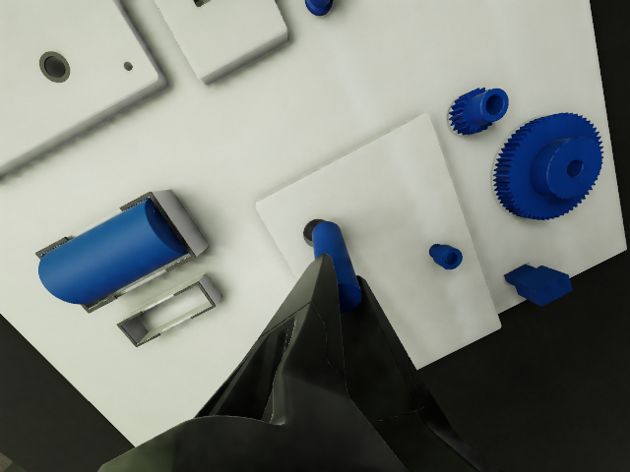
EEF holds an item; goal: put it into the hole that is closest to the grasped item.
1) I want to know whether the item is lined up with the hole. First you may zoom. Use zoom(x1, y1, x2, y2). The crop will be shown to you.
zoom(280, 200, 400, 320)
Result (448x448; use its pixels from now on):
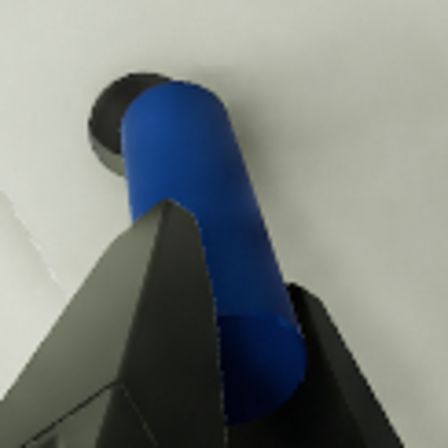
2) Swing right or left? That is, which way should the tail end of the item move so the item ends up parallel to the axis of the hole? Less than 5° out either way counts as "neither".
neither
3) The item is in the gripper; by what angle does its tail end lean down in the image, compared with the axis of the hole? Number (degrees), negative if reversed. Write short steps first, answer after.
Leading end at (175, 128)
30 mm back along its center line: (203, 254)
If it were straight, that would be at (211, 188)
The difference has a component of 69.4 px down in the image
At about 8.15 px/mm, that's 69.4 / 8.15 = 8.5 mm
Its tail end leans asin(8.5 / 30) = 16° that way, so its leading end points up in the image
Final answer: 16
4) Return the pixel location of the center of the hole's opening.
(144, 127)
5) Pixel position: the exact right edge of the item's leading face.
(229, 128)
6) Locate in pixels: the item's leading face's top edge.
(177, 79)
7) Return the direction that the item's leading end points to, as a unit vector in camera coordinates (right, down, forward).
[-0.07, -0.50, 0.86]
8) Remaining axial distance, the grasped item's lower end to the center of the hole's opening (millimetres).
Can't tell exactly from nearly end-on: about 0 to 11 mm. A look from the side would settle it.
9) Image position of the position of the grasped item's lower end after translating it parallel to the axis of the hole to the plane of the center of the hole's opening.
(170, 121)
